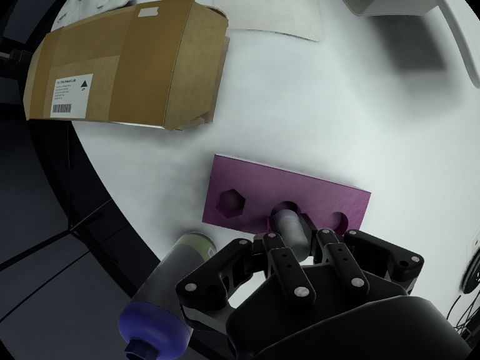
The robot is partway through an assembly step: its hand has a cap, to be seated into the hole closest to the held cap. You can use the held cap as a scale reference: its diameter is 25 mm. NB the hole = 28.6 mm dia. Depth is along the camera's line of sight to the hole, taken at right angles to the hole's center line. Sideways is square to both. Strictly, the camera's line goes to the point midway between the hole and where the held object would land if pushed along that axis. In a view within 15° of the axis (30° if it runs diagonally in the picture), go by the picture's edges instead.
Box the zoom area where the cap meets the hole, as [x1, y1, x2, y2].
[230, 180, 330, 280]
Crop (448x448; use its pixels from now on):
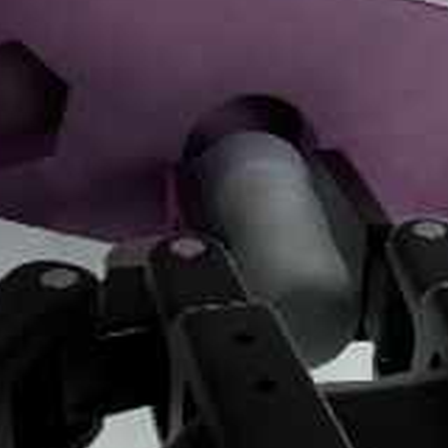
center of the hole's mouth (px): (252, 162)
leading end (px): (246, 188)
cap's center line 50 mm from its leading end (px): (302, 324)
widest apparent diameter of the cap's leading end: 124 px
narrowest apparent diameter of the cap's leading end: 109 px
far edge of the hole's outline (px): (278, 220)
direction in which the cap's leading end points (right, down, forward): [0.03, -0.22, 0.97]
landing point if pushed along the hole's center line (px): (246, 186)
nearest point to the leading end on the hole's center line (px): (252, 164)
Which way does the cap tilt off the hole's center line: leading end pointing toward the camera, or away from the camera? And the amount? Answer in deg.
toward, 4°
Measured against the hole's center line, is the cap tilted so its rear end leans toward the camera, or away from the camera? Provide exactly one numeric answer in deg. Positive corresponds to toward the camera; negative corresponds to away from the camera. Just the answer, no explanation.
-4
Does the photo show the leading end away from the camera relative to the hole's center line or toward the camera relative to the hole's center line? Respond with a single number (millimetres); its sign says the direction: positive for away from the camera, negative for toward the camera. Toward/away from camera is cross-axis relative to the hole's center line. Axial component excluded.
4
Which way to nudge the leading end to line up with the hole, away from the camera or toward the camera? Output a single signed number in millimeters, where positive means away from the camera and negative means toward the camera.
-4
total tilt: 4°
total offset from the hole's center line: 5 mm
